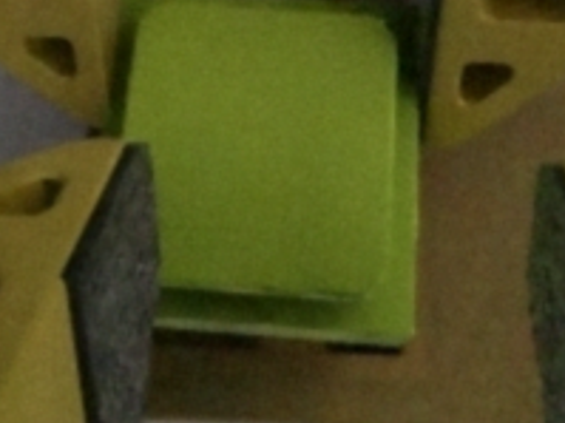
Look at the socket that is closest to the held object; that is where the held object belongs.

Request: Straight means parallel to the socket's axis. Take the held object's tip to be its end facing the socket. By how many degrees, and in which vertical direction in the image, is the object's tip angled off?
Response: 5° up
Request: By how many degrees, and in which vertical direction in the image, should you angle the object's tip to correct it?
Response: 5° down
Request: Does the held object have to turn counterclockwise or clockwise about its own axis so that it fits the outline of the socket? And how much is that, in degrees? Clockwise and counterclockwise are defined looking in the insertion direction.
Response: counterclockwise, 2°
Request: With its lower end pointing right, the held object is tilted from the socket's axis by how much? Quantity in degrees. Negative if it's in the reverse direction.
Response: -1
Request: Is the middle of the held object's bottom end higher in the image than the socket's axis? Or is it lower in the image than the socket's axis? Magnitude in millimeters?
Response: 0.0 mm
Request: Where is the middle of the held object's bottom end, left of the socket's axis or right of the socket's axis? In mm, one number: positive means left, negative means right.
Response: 0.1
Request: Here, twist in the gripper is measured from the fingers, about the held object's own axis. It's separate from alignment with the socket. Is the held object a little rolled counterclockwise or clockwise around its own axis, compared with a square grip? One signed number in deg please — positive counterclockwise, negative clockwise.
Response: -1
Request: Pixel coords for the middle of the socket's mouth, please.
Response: (269,201)
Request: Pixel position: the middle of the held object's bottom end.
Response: (264,180)
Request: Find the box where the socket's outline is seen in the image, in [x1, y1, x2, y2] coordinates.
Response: [120, 66, 404, 356]
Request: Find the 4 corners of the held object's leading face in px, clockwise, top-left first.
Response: (144,32), (408,51), (399,346), (105,322)
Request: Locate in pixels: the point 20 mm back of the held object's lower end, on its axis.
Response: (258,146)
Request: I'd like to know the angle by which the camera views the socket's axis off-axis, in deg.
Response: 13°
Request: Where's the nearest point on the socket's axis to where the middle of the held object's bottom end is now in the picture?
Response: (265,180)
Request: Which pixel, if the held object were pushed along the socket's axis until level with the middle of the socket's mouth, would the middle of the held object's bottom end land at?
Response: (268,201)
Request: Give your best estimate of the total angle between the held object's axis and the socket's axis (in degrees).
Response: 5°
